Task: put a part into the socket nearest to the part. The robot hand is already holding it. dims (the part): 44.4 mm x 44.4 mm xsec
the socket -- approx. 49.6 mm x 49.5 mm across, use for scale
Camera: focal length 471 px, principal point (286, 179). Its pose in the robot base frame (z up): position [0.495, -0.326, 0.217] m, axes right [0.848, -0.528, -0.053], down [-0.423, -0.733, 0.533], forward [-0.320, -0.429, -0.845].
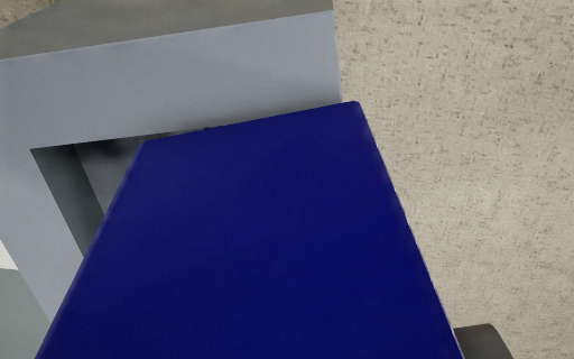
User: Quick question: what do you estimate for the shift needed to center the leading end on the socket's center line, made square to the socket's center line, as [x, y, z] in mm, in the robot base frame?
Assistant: [-26.1, 5.6, 0.0]

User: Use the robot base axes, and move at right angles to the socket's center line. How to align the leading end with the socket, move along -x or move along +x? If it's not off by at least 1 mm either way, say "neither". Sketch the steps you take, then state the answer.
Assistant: Move right ≈ -21.2 mm, along [0.65, -0.76, 0.00]
Move farther from the camera ≈ 16.2 mm, along [-0.76, -0.65, 0.00]
x: -21.2 × 0.65 + 16.2 × -0.76 = -26.1 mm
Answer: -x

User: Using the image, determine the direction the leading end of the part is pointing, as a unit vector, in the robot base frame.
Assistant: [-0.07, 0.05, -1.00]

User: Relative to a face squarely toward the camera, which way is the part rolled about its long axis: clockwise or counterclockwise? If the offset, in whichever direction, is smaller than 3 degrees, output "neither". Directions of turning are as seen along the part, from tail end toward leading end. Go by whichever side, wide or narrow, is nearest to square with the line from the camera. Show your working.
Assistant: Across its leading end, its midline runs from (173, 226) to (371, 191)
Square to the camera, that would run from (169, 210) to (371, 208)
So it's rolled about 12° counterclockwise
Answer: counterclockwise

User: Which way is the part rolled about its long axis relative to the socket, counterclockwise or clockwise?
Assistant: counterclockwise

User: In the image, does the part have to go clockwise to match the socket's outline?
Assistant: Yes.

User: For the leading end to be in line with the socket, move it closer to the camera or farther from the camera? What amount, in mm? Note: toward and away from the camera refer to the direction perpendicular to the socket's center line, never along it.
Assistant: 16.2 mm farther

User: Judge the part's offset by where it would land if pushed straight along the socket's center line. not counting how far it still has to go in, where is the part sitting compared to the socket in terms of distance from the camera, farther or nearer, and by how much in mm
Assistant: nearer, 16.2 mm

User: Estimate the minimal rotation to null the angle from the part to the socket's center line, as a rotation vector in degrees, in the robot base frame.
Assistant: [-3, -4, 0]
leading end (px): (270, 209)
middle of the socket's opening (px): (168, 227)
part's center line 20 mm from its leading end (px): (271, 273)
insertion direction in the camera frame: [0.05, -0.53, 0.84]
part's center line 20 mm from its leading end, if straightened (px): (262, 273)
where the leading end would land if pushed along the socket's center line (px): (272, 199)
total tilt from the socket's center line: 5 degrees
